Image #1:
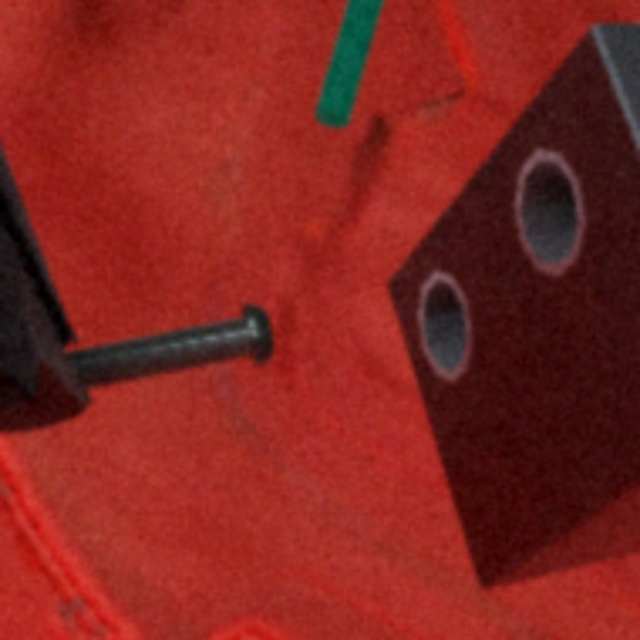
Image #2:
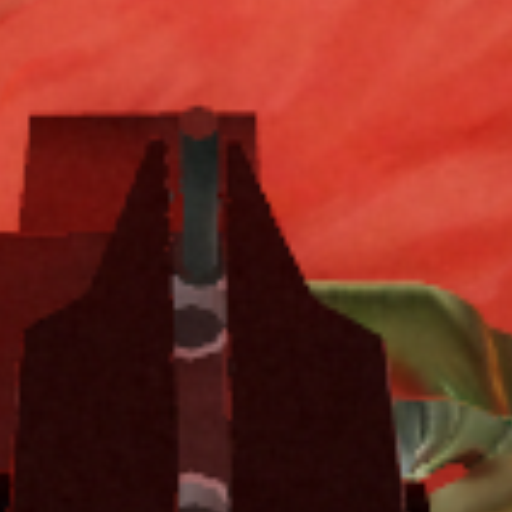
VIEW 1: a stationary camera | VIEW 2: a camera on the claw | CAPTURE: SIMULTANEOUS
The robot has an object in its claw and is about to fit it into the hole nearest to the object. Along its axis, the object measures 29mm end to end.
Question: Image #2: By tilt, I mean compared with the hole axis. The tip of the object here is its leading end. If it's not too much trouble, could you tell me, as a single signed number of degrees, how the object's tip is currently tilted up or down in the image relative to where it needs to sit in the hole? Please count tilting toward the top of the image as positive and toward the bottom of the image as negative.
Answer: -15°
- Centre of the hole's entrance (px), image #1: (444, 326)
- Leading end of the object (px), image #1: (272, 331)
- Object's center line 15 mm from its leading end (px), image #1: (118, 362)
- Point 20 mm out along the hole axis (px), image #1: (266, 348)
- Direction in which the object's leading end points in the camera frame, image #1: [0.94, -0.18, 0.29]
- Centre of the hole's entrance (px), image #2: (189, 309)
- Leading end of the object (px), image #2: (200, 270)
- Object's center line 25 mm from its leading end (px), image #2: (198, 143)
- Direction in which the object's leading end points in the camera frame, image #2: [0.07, 0.67, 0.74]
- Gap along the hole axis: 1.9 cm
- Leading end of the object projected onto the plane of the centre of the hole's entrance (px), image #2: (202, 311)
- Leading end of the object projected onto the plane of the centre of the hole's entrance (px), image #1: (440, 311)
